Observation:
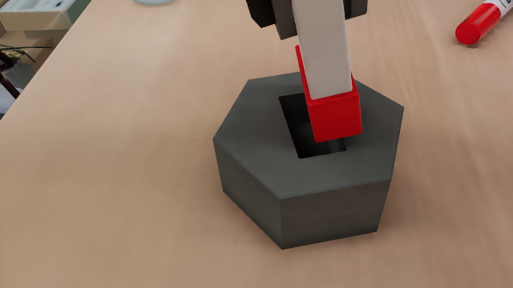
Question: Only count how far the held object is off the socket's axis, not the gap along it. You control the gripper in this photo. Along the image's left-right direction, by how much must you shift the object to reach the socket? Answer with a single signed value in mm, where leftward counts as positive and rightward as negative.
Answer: +8.0 mm

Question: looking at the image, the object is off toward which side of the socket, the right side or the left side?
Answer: the right side

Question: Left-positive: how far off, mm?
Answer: -8.0 mm

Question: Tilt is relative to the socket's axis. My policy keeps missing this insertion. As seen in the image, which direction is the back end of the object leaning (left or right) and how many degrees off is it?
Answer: Left, 10 degrees

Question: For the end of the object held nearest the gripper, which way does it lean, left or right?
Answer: left

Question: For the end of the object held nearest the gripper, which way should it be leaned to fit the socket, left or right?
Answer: right

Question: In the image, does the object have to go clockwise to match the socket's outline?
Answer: No.

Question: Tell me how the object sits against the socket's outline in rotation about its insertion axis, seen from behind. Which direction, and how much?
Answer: Clockwise, 7 degrees

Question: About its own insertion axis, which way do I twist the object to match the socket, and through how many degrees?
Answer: Counterclockwise, through 7 degrees.

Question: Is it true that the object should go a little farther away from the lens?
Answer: No

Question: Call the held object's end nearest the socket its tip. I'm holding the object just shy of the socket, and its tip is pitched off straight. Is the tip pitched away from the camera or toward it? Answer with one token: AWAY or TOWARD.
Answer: AWAY
